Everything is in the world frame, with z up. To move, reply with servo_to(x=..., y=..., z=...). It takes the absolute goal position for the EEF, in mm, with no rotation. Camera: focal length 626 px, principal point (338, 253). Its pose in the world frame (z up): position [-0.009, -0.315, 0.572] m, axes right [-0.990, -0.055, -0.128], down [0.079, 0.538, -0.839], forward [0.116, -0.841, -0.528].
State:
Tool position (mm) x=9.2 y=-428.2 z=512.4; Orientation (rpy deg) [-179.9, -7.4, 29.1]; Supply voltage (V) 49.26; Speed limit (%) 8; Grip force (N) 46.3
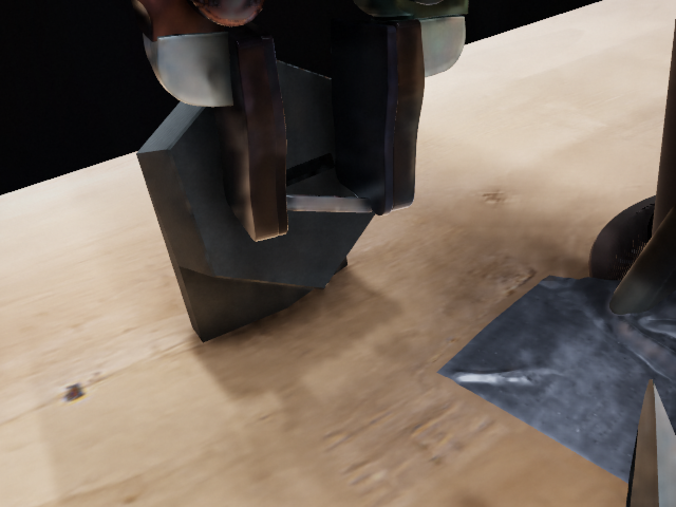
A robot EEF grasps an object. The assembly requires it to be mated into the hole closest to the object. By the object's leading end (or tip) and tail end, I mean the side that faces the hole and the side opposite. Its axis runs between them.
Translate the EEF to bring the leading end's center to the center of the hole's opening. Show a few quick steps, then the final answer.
Now at x=9.2 y=-428.2 z=512.4
Move by x=4.6 y=-10.1 z=1.4
x: 9.2 + 4.6 = 13.8
y: -428.2 - 10.1 = -438.3
z: 512.4 + 1.4 = 513.8
=> servo_to(x=13.8, y=-438.3, z=513.8)
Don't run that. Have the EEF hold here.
servo_to(x=9.2, y=-428.2, z=512.4)
